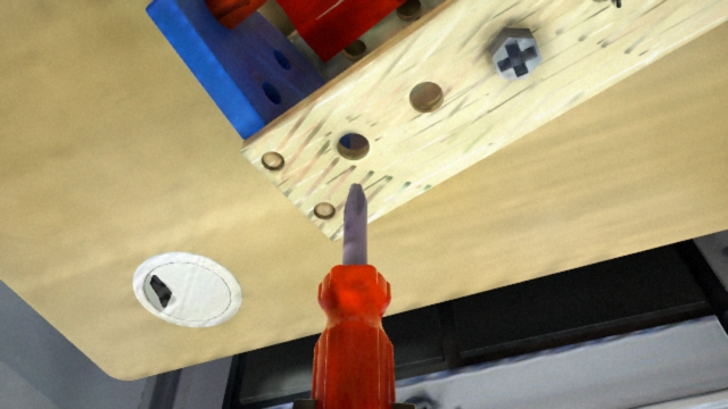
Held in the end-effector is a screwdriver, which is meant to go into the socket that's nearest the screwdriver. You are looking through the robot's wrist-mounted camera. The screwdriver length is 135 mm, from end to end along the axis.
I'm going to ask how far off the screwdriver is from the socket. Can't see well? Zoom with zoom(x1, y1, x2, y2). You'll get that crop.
zoom(260, 110, 410, 260)
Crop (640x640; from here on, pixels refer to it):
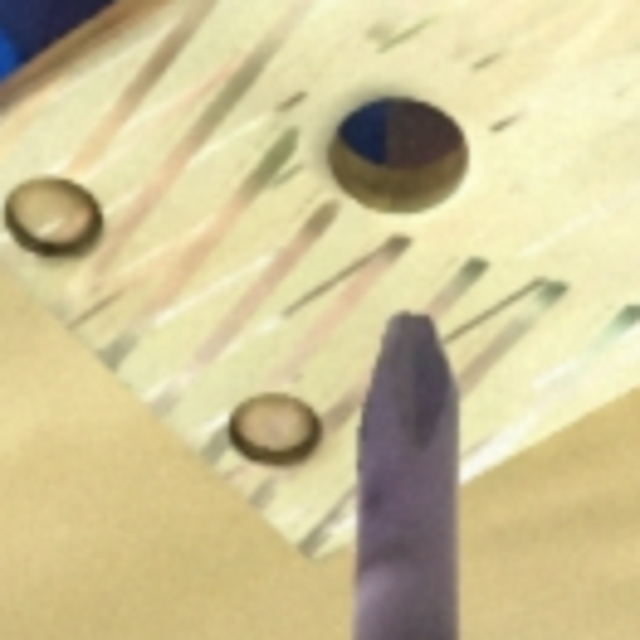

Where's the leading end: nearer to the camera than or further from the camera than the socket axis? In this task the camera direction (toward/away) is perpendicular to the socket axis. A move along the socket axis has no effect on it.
Further

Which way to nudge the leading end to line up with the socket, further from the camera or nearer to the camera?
Nearer

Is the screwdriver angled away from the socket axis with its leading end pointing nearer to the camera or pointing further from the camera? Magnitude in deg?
Nearer, 3°
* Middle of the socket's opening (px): (399, 157)
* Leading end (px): (410, 325)
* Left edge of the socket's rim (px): (330, 155)
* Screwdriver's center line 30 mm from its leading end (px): (406, 536)
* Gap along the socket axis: 24 mm
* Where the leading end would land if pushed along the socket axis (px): (414, 190)
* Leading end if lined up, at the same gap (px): (394, 290)
